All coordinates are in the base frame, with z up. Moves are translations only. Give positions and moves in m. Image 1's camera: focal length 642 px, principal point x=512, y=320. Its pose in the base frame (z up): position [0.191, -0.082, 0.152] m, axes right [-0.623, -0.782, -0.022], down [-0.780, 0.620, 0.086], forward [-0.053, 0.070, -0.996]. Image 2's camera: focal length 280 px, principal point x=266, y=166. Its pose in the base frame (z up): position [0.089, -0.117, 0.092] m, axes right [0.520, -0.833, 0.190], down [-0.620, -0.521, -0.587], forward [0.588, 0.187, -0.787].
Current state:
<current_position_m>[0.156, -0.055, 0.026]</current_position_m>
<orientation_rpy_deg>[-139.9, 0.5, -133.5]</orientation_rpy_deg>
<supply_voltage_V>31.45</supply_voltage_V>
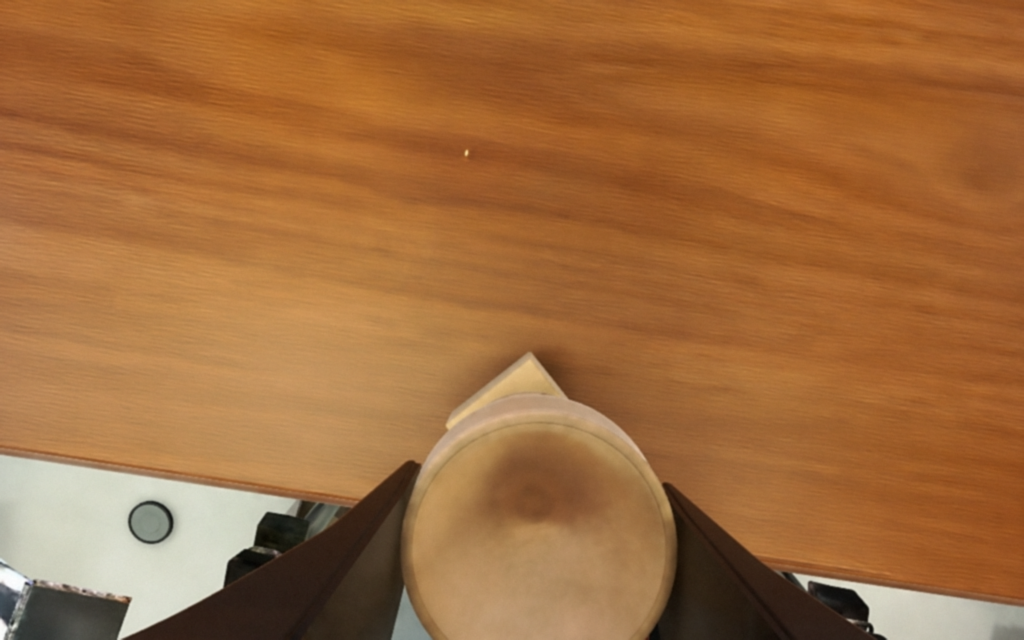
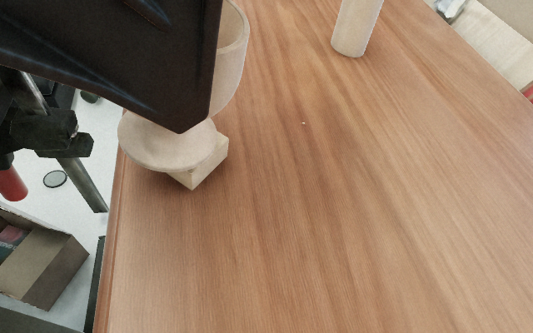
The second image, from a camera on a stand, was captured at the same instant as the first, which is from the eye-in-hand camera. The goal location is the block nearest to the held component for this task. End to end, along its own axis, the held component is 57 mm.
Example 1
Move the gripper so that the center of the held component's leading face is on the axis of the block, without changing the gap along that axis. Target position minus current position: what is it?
[0.008, -0.003, 0.000]
